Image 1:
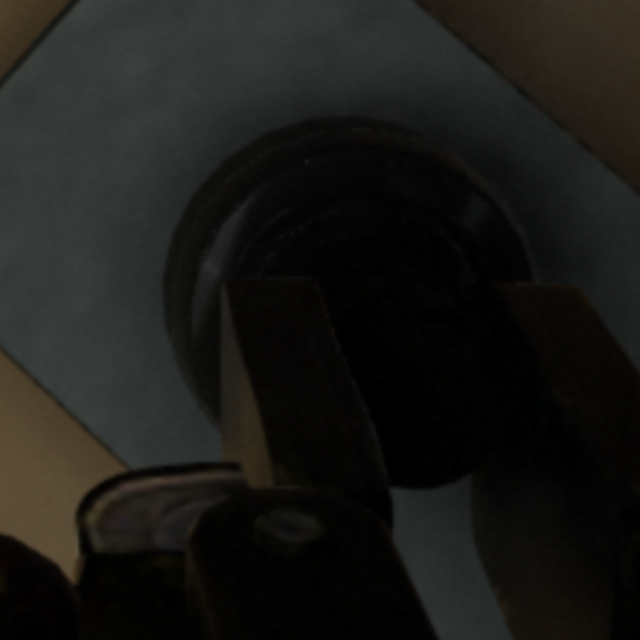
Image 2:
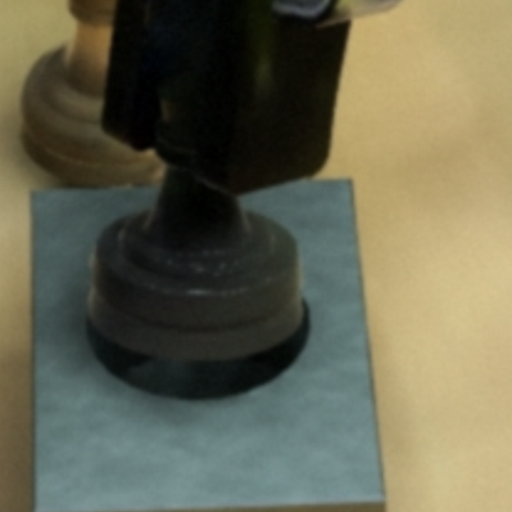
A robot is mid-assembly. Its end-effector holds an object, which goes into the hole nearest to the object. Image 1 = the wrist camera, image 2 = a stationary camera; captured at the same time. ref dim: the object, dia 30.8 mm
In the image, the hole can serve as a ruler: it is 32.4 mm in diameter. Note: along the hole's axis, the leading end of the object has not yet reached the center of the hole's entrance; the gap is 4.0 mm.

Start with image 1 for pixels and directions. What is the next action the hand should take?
Swing the object's back end 9° left and 12° toward the top of the picture, pivoting on its leading end. Shift the object 1.0 mm right and 1.4 mm toward the bottom of the picture. Then guide it straight in.
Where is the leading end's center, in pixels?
[341, 292]
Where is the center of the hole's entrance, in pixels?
[352, 306]
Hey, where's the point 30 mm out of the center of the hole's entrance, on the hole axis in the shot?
[356, 321]
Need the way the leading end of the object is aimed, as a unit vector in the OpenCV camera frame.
[0.03, -0.13, 0.99]
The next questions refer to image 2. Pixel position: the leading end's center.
[195, 309]
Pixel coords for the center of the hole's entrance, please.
[198, 322]
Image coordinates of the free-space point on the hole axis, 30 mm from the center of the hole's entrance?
[194, 163]
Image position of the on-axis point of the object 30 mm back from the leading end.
[199, 119]
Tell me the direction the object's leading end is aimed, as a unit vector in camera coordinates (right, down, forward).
[-0.02, 0.90, 0.43]
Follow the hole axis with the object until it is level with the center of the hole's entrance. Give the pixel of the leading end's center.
[196, 330]
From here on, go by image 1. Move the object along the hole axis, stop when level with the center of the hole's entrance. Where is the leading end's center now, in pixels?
[341, 290]
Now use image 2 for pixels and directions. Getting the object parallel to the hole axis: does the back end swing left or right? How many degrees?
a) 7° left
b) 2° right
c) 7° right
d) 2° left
d
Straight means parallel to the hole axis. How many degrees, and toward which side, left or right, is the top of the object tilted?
2 degrees, right
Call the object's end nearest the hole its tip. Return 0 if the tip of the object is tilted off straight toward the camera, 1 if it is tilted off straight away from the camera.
0
